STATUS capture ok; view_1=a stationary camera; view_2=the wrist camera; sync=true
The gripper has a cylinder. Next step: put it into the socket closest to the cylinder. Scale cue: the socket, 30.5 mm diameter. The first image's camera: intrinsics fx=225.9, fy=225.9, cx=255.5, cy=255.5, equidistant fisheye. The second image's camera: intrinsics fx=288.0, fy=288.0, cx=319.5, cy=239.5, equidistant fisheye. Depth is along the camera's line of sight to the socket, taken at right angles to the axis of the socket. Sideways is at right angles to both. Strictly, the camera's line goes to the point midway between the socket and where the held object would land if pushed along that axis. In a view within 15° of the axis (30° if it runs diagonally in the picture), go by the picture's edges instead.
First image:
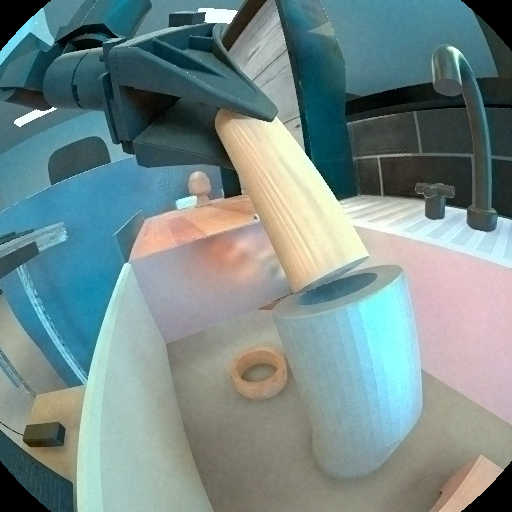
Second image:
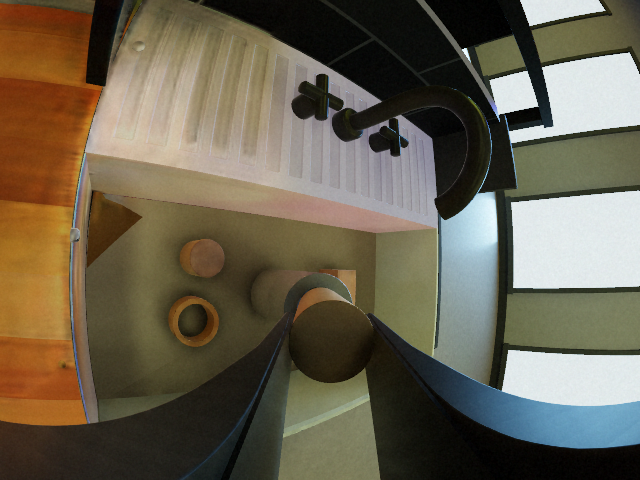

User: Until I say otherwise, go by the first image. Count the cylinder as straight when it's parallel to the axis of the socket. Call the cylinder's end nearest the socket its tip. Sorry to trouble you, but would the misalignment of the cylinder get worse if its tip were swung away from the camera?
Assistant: No
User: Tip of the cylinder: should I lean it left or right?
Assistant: Left.
